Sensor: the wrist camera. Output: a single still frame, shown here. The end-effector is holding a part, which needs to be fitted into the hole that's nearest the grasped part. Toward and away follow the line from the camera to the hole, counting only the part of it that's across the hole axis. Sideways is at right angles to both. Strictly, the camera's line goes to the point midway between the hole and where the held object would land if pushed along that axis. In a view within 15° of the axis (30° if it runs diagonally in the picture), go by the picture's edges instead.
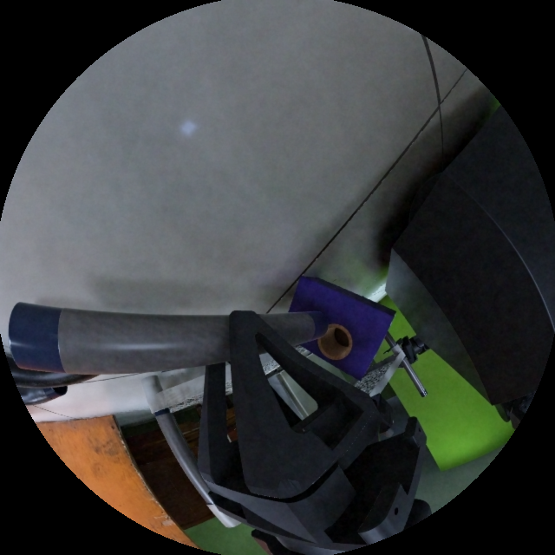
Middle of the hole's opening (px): [334, 342]
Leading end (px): [316, 324]
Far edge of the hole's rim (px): [322, 347]
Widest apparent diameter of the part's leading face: 28 px
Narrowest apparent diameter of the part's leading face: 24 px
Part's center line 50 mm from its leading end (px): [277, 331]
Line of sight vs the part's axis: 30°
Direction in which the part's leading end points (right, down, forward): [0.66, 0.11, 0.74]
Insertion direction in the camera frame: [0.62, 0.04, 0.79]
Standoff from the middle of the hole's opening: 21 mm
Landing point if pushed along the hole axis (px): [325, 321]
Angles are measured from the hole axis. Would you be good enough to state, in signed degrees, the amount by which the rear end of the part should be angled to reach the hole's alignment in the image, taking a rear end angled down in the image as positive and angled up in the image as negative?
+5°
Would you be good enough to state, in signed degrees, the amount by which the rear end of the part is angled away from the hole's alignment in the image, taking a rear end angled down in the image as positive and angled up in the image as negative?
-5°
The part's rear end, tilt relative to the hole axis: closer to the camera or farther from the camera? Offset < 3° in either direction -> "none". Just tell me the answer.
none
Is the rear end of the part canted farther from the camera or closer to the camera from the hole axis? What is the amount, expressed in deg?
Farther, 1°
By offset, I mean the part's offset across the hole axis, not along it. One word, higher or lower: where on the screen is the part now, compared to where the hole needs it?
higher
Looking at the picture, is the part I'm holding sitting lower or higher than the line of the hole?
higher
